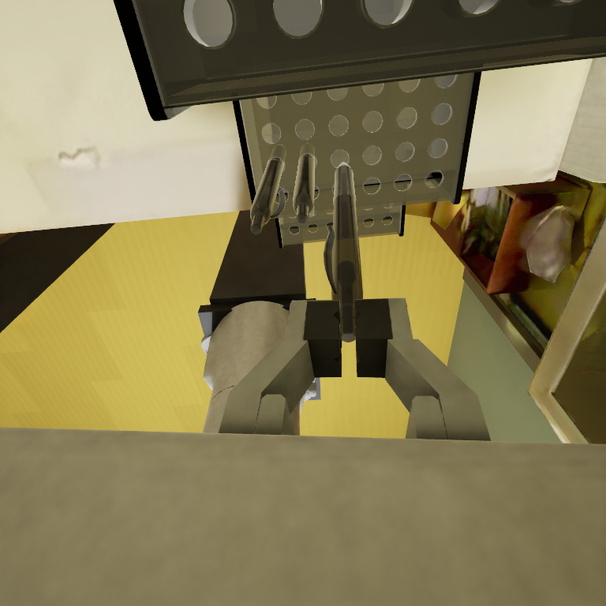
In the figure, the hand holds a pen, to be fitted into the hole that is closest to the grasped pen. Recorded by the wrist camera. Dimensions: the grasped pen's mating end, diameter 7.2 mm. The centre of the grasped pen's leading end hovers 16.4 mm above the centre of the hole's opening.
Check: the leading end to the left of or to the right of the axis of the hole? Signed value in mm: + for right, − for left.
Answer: 0.2

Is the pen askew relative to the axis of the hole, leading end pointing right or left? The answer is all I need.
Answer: right

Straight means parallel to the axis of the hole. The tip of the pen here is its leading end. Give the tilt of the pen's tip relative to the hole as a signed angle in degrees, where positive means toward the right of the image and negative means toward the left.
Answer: +6°

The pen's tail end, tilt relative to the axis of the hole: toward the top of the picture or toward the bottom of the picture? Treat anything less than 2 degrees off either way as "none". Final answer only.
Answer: down

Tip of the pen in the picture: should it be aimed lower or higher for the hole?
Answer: lower
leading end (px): (343, 164)
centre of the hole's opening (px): (340, 159)
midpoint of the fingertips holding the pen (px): (347, 310)
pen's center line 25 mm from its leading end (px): (344, 180)
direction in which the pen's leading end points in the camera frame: [0.08, -0.64, 0.76]
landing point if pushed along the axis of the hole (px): (340, 158)
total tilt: 8 degrees
